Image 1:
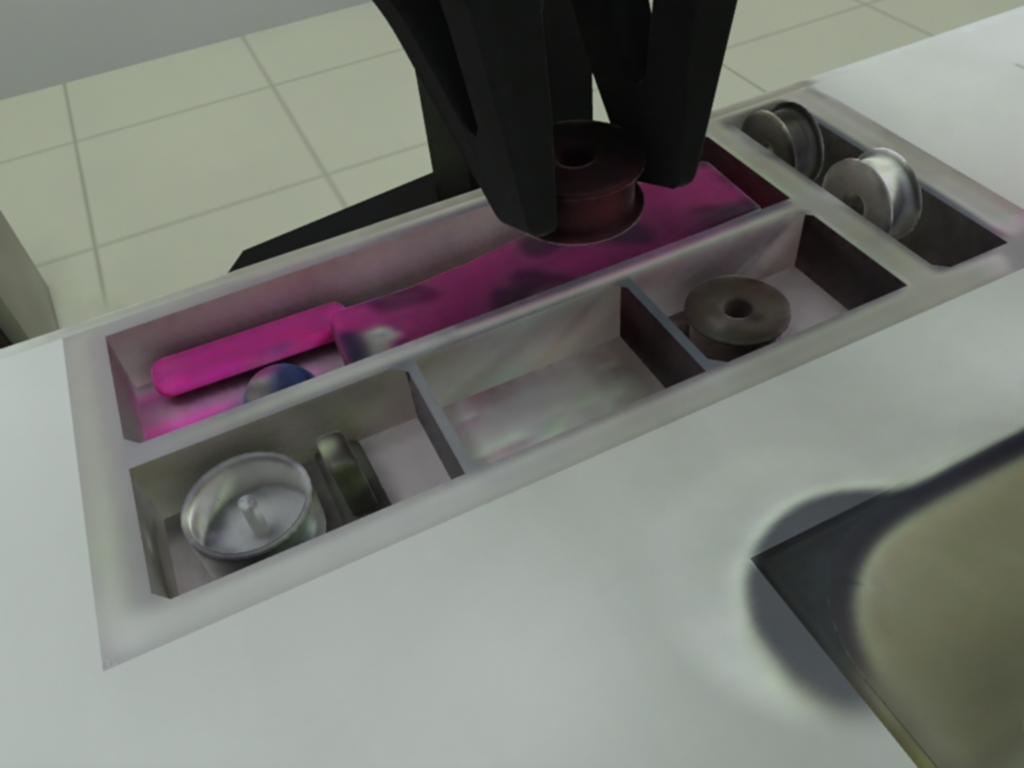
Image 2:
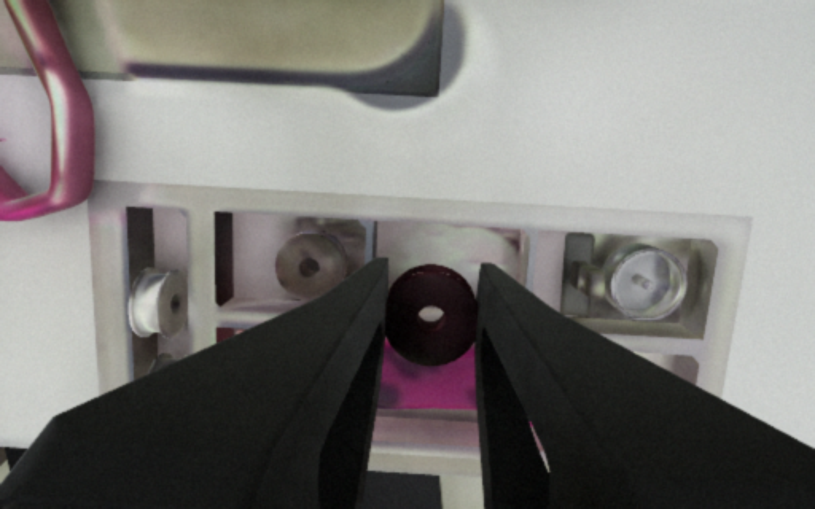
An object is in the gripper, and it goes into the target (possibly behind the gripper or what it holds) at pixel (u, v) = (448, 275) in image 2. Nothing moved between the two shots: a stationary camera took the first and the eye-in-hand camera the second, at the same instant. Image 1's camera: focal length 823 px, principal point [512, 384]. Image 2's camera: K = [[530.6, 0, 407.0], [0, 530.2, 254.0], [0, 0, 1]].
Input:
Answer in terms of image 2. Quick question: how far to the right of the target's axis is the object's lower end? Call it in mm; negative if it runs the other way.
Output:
-5.6
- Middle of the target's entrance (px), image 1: [555, 365]
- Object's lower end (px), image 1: [576, 204]
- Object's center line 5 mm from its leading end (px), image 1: [575, 176]
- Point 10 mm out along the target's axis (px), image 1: [553, 324]
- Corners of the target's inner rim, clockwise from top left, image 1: [413, 359], [621, 280], [706, 371], [476, 469]
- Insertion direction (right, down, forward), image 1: [0.08, 0.69, 0.72]
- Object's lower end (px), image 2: [430, 308]
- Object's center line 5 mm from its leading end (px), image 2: [431, 315]
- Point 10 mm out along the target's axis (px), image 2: [450, 283]
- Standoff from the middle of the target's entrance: 31.8 mm
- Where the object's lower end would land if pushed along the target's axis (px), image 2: [429, 276]
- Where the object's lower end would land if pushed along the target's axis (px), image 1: [581, 352]
